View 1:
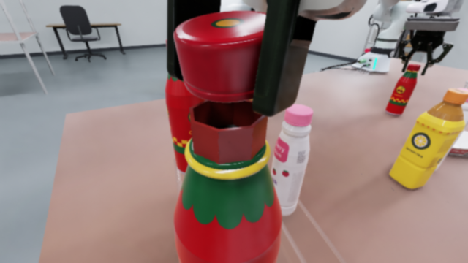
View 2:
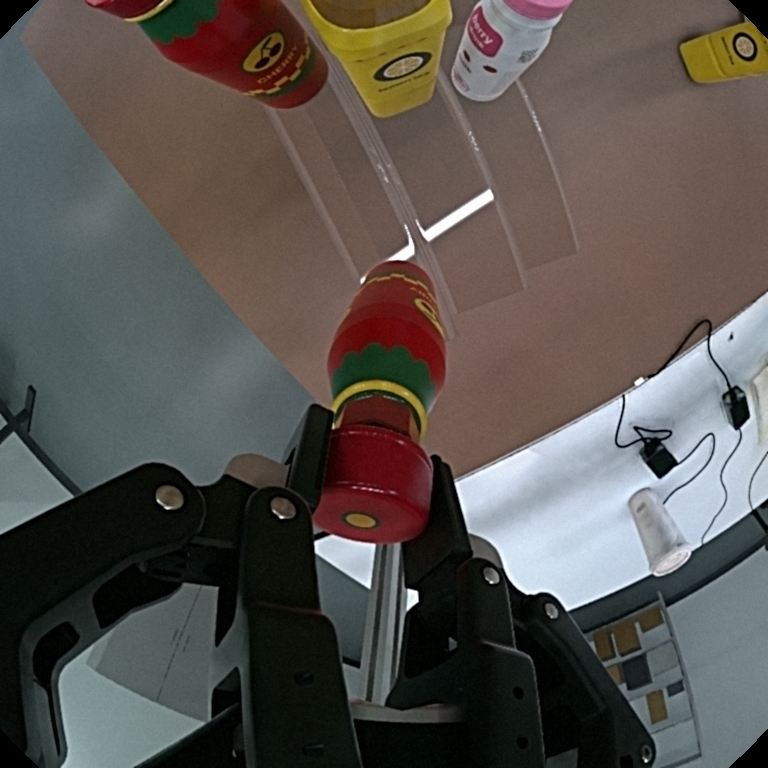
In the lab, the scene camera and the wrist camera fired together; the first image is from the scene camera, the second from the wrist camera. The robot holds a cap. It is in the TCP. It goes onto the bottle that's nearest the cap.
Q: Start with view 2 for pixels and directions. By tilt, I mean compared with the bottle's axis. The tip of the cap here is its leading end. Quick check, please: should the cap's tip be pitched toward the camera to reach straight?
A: No

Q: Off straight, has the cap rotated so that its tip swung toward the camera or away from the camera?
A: Toward the camera

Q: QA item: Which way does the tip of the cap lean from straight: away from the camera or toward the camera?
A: The tip leans 12° toward the camera.

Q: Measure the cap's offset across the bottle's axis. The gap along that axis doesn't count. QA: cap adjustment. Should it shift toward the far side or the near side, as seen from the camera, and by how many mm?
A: Far side, 7 mm

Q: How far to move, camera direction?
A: 7 mm away from the camera.

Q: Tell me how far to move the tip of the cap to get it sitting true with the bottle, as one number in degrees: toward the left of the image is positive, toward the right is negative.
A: 2°
